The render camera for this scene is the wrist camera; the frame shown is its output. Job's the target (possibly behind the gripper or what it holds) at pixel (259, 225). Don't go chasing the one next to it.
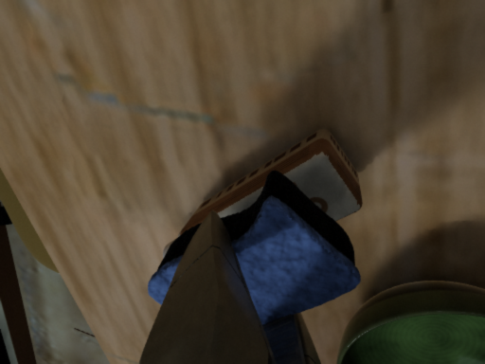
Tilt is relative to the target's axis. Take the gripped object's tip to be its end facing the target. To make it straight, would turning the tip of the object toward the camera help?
Yes

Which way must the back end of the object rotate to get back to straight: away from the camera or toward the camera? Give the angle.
Away from the camera, 2°

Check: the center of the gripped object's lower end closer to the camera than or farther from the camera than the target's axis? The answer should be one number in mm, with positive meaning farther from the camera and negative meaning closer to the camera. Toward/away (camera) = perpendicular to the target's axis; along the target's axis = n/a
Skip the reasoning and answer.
-10.0

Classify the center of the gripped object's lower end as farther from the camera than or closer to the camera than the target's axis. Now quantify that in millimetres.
closer, 10.0 mm

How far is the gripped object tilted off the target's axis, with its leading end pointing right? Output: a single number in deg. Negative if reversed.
-6

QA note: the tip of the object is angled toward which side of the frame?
Left

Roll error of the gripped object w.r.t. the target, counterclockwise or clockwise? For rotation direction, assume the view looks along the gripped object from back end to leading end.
counterclockwise

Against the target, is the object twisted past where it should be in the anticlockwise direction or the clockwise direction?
anticlockwise
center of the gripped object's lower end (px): [252, 241]
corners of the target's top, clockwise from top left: [179, 237], [322, 154], [360, 209], [213, 277]
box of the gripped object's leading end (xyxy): [172, 171, 345, 301]
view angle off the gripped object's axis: 38 deg
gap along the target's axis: 34.3 mm
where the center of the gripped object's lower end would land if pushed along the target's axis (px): [262, 215]
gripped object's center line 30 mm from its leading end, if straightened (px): [242, 270]
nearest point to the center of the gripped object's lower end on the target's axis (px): [249, 251]
